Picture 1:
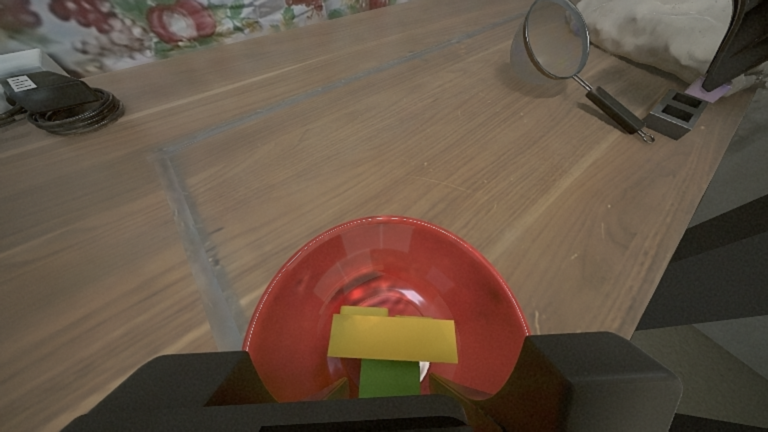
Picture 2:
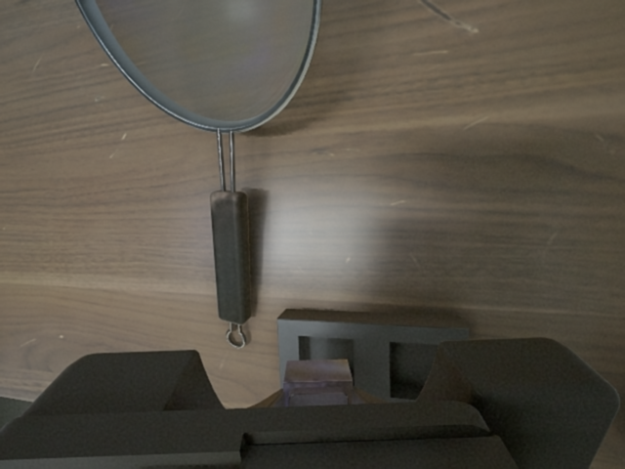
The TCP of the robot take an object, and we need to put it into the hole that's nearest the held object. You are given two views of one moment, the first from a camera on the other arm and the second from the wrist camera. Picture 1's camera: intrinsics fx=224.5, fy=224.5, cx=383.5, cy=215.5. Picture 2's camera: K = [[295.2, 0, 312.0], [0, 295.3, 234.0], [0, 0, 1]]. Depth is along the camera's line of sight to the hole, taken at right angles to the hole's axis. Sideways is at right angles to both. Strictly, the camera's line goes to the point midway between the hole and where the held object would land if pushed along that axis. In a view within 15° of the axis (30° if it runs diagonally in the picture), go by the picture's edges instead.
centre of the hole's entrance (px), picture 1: (677, 113)
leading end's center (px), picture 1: (697, 96)
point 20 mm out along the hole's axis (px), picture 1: (693, 99)
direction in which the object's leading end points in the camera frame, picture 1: [-0.22, 0.65, 0.73]
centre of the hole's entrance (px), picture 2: (326, 364)
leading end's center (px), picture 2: (317, 388)
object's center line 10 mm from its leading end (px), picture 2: (318, 401)
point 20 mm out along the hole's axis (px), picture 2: (319, 383)
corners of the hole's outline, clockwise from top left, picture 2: (298, 335), (353, 339), (354, 393), (300, 387)
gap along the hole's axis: 24 mm
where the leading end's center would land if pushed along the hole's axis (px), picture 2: (325, 364)
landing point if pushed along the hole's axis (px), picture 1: (677, 113)

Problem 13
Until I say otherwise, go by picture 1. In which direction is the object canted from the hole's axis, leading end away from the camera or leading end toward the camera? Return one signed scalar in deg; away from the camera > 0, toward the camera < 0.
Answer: -14

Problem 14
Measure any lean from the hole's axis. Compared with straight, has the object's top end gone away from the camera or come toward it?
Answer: Away

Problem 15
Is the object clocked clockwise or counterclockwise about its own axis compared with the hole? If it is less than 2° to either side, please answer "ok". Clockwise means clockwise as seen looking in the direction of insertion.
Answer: ok

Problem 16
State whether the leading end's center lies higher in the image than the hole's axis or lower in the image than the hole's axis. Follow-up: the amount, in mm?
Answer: 0 mm

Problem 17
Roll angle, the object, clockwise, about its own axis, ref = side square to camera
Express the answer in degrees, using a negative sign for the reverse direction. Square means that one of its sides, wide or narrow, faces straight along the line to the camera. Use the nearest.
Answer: -4
